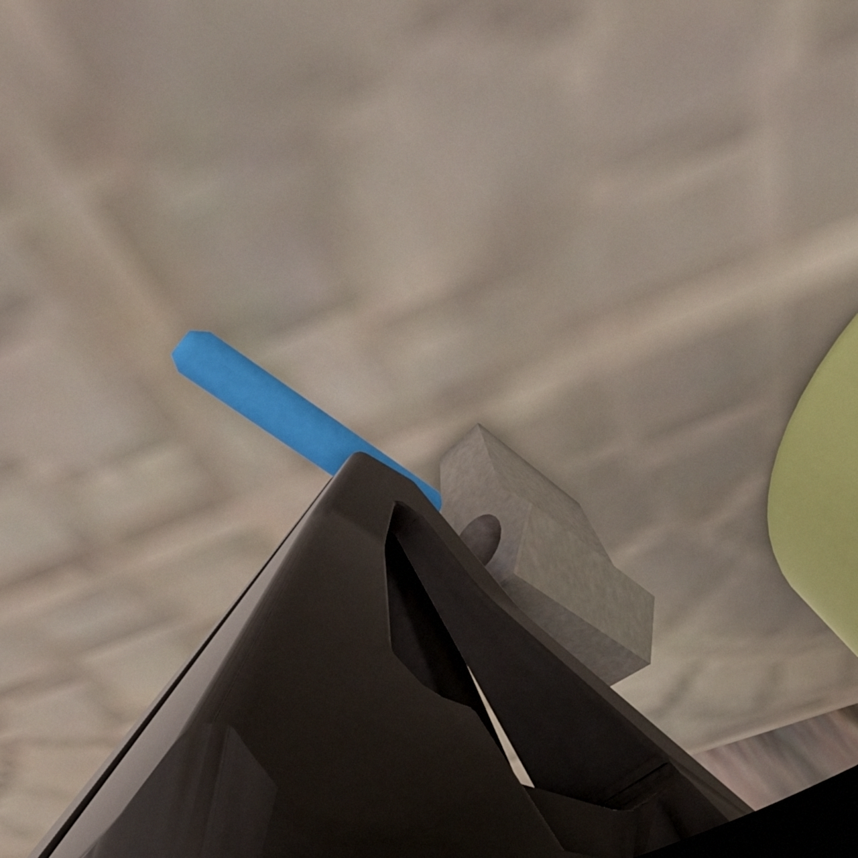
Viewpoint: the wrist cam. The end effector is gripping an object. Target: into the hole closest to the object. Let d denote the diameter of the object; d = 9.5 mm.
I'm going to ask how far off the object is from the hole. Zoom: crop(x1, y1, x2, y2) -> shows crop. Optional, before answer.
crop(250, 370, 510, 630)
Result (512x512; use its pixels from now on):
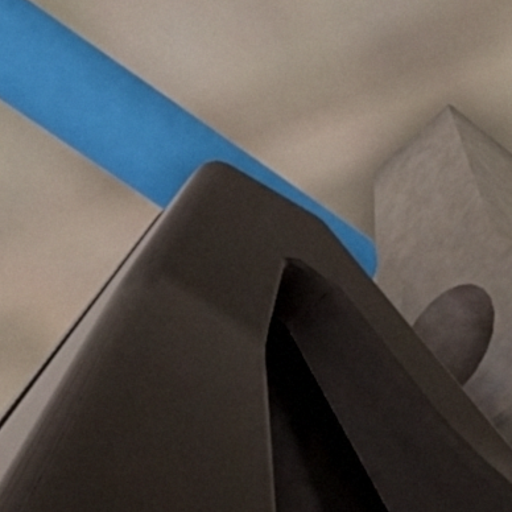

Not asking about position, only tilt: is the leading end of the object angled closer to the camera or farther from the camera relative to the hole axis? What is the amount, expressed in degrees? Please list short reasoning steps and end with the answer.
Leading end at (350, 280)
30 mm back along its center line: (118, 121)
If it were straight, that would be at (116, 124)
The difference has a component of 0.3 px farther from the camera
At about 2.36 px/mm, that's 0.3 / 2.36 = 0.1 mm
Its rear end leans asin(0.1 / 30) = 0° that way
Final answer: 0 degrees

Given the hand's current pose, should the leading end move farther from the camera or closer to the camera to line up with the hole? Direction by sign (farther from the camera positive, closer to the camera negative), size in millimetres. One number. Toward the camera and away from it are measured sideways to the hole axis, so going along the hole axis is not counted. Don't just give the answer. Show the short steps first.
Leading end at (350, 280), hole at (444, 343)
Gap along the axis ≈ 8.4 mm
Pushed straight in, it lands at (407, 318)
Its miss has a component of 44.6 px farther from the camera
Scale that way ≈ 5.3 px/mm
Offset = 44.6 / 5.3 = 8.4 mm
Final answer: -8.4

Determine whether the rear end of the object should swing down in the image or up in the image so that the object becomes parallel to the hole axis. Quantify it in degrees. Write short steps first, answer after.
Leading end at (350, 280)
30 mm back along its center line: (118, 121)
If it were straight, that would be at (116, 124)
The difference has a component of 3.9 px up in the image
At about 10.71 px/mm, that's 3.9 / 10.71 = 0.4 mm
Its rear end leans asin(0.4 / 30) = 1° that way, so its leading end points down in the image
Final answer: Down, 1 degree

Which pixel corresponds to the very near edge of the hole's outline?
(479, 366)

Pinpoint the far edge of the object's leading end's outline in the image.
(333, 269)

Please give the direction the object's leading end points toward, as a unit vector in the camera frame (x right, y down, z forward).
[0.73, 0.56, 0.39]

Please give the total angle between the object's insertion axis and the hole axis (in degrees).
1 degree
